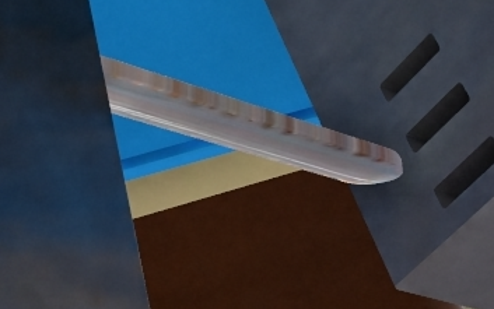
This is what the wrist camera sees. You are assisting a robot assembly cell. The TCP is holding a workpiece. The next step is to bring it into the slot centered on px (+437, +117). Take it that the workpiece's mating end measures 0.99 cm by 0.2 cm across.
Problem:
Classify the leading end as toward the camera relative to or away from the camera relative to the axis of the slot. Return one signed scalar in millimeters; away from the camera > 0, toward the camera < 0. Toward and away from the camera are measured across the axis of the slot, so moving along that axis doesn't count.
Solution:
2

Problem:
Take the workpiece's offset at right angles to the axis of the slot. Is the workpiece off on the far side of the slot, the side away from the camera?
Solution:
Yes

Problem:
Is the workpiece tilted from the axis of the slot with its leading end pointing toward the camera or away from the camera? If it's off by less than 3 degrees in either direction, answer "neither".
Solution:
neither

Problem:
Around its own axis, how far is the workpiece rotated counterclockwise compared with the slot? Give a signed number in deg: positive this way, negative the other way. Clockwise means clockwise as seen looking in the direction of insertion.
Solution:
-25

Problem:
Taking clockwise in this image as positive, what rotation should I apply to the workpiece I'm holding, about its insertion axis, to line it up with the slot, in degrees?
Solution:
-25°
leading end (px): [390, 174]
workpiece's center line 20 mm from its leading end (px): [280, 140]
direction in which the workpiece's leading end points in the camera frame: [0.82, 0.30, 0.48]
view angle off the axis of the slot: 45 degrees
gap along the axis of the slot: 3 mm
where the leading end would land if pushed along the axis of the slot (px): [406, 179]
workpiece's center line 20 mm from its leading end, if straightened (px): [279, 139]
